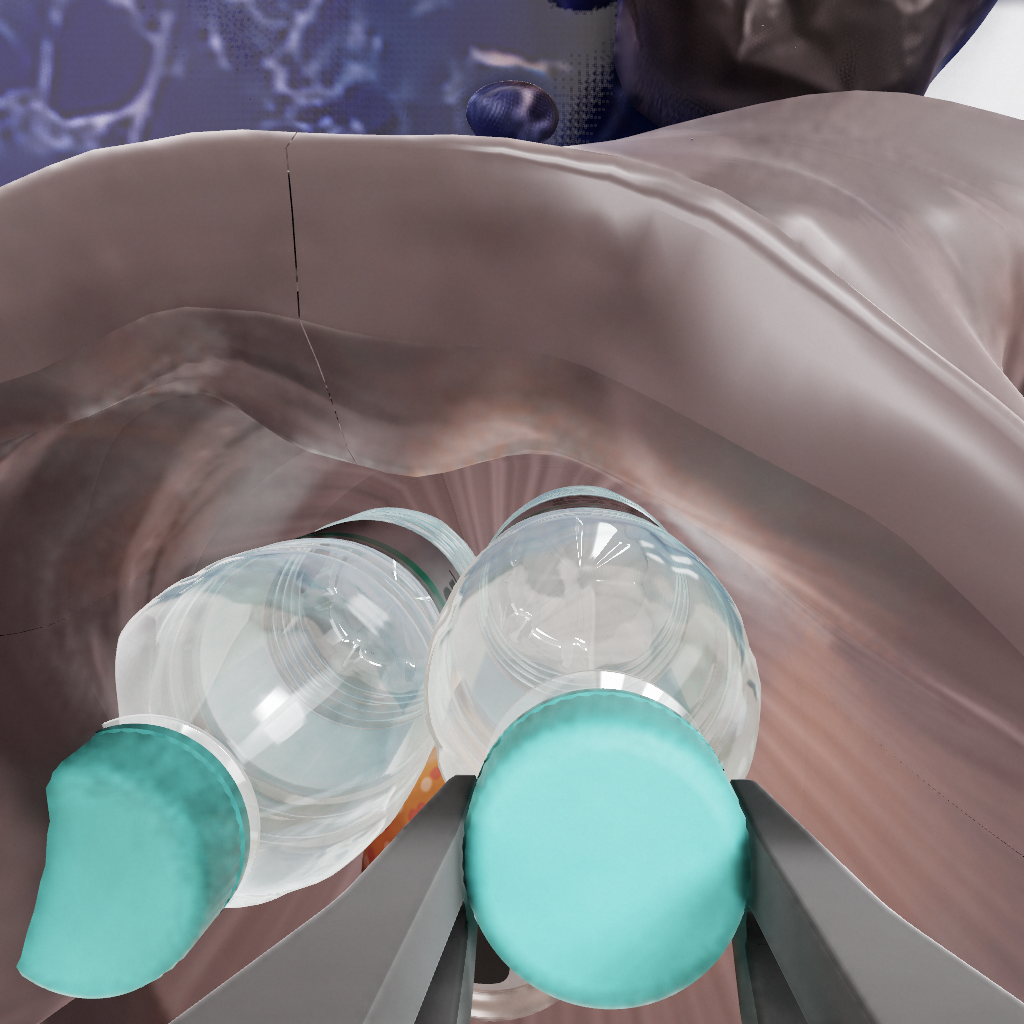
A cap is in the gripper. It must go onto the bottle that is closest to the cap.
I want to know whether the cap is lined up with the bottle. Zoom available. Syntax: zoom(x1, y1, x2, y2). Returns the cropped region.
zoom(340, 504, 860, 1024)
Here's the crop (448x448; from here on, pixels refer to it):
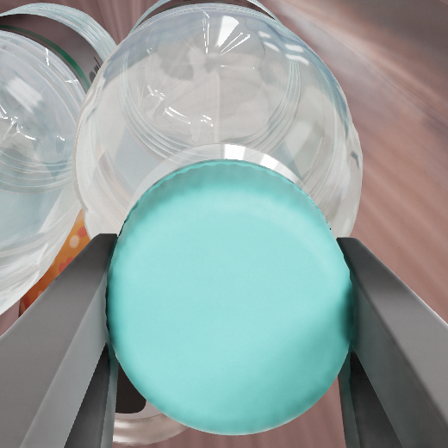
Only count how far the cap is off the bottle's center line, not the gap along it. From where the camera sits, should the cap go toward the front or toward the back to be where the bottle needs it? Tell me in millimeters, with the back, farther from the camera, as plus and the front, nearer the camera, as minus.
+2 mm
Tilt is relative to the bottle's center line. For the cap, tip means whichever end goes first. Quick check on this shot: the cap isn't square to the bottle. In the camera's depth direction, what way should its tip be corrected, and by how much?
Toward the camera, 5°
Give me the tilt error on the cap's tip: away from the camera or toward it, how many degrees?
Away from the camera, 5°
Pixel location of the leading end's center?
[225, 270]
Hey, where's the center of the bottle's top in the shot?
[221, 243]
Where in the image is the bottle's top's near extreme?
[213, 144]
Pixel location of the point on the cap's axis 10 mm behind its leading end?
[227, 295]
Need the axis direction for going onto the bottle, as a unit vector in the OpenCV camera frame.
[0.06, -0.08, 1.00]
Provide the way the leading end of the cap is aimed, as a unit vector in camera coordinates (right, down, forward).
[0.07, 0.01, 1.00]
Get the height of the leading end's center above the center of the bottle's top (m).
0.015
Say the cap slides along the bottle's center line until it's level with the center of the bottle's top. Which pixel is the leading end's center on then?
[221, 231]
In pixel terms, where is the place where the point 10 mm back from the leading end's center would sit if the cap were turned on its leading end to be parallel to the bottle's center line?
[228, 302]
